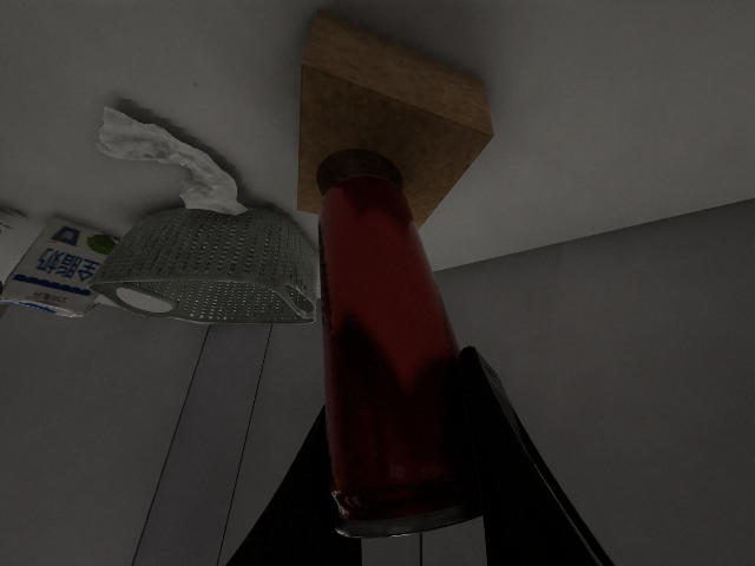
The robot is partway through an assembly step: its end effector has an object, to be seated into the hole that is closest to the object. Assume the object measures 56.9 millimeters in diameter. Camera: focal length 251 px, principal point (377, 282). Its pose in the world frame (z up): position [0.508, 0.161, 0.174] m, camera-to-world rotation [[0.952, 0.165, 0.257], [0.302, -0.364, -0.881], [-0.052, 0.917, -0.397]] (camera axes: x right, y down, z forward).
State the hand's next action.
Swing the object's rear end 11° to the left and 12° further from the camera, pivoting on its leading end. Shift the object 3 mm to the left. Then slide it straight in.
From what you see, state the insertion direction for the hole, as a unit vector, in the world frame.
[0.00, 0.00, -1.00]
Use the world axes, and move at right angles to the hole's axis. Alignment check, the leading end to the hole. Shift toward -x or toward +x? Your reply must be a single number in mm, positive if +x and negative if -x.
-3
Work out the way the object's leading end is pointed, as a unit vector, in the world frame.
[-0.15, -0.24, -0.96]
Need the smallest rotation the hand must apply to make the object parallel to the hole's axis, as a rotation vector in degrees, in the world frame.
[14, -8, 0]
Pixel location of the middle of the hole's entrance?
(360, 186)
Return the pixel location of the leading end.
(362, 208)
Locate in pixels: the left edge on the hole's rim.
(316, 180)
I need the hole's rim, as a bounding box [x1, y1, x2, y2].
[316, 148, 402, 214]
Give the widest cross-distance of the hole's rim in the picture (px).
88
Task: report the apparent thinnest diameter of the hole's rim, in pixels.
65
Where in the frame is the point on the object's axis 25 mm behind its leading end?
(367, 236)
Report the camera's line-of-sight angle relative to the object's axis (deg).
40
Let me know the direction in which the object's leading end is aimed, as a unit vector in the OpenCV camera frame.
[-0.16, -0.82, 0.55]
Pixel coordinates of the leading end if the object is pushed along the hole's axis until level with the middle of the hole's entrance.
(364, 187)
